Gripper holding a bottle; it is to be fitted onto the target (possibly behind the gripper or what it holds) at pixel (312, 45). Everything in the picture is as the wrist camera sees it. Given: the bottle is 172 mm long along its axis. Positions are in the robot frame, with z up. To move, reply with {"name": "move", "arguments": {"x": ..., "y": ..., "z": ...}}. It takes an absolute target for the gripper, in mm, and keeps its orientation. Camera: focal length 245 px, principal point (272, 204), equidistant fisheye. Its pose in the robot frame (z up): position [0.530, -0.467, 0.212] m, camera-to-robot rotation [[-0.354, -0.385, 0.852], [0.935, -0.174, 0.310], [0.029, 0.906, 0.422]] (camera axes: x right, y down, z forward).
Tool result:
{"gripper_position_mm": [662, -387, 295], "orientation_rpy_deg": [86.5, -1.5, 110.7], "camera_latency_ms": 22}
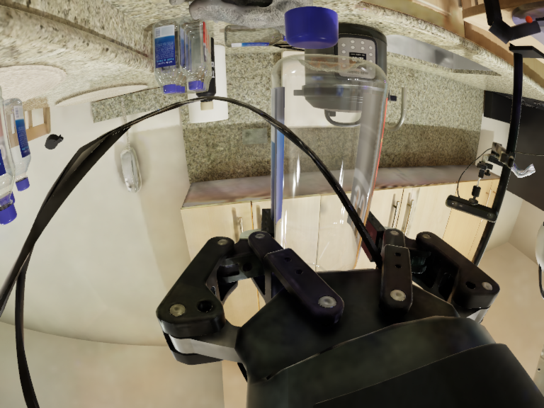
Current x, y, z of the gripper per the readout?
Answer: [662, -387, 295]

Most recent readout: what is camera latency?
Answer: 22 ms
